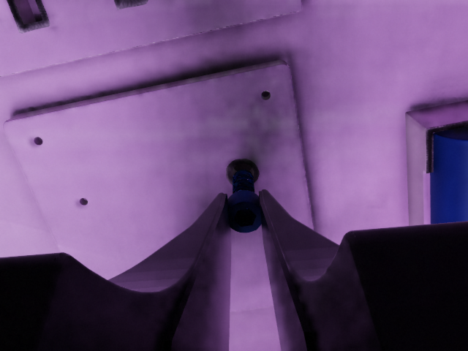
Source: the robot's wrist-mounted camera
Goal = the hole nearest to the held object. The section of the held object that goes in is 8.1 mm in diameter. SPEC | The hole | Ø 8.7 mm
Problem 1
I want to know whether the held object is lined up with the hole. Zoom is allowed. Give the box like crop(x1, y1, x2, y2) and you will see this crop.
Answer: crop(210, 150, 310, 250)
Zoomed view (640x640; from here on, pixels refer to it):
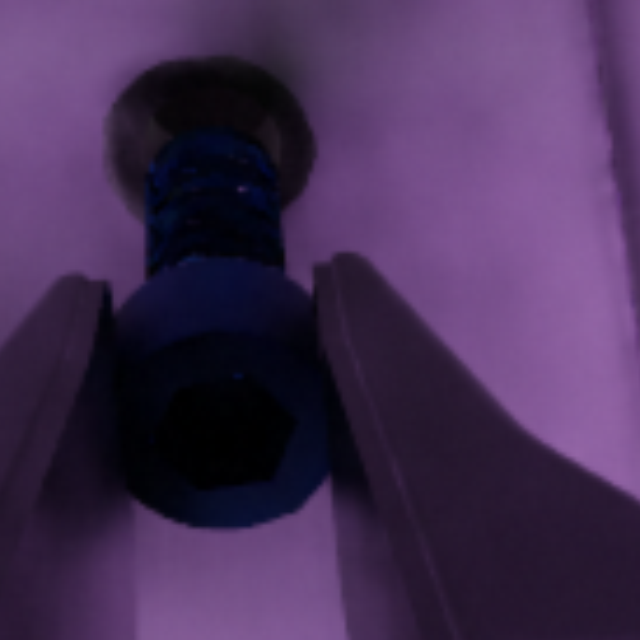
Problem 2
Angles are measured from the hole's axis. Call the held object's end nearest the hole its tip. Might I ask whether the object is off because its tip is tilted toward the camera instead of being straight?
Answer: Yes
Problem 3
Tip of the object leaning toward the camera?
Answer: Yes
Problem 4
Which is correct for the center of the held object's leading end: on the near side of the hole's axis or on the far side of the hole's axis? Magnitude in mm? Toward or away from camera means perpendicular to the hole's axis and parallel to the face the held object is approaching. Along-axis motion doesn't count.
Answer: 0.3 mm to the far side
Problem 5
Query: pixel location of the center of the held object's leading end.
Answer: (211, 180)
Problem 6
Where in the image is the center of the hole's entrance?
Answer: (211, 150)
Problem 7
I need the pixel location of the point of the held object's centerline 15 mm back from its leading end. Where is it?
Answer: (217, 304)
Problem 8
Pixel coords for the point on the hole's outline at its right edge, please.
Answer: (282, 148)
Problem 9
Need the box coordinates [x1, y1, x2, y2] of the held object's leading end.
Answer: [145, 121, 278, 238]
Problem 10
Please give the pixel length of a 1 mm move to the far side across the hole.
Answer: 14.4
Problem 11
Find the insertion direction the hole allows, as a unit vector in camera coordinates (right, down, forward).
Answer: [0.01, -0.43, 0.90]
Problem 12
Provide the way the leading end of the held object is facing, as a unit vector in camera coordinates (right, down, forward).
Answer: [0.00, -0.46, 0.89]
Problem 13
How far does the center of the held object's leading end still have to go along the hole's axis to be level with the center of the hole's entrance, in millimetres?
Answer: 3.8 mm
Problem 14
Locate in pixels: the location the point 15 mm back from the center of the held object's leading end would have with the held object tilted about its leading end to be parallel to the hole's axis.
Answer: (214, 295)
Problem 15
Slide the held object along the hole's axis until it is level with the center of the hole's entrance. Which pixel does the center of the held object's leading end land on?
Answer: (211, 154)
